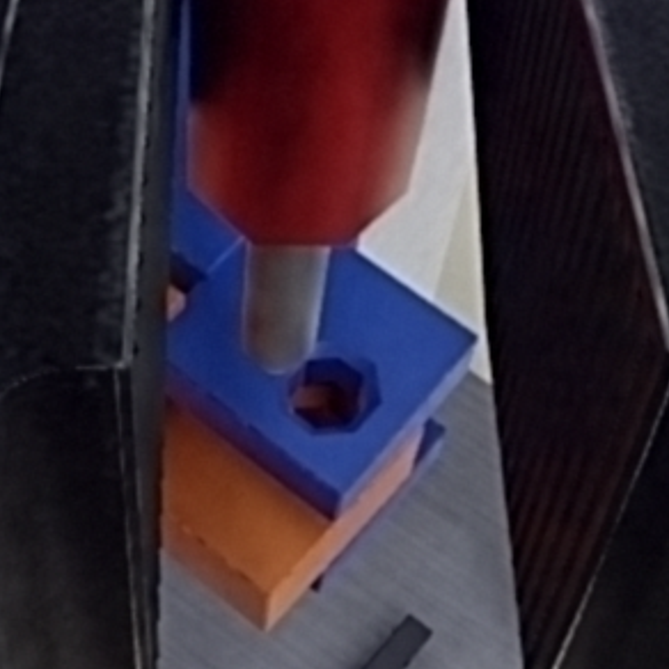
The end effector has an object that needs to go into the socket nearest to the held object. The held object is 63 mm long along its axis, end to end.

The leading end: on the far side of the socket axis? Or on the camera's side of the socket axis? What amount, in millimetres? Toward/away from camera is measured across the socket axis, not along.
2.8 mm to the camera's side
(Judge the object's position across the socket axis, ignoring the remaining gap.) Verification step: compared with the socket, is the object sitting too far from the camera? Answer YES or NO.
NO
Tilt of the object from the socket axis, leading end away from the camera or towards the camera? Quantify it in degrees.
1 deg away
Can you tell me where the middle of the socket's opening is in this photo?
[328, 387]
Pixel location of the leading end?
[275, 361]
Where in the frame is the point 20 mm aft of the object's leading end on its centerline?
[287, 251]
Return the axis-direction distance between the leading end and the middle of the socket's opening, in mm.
9.9
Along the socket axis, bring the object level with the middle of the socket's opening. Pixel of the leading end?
[270, 406]
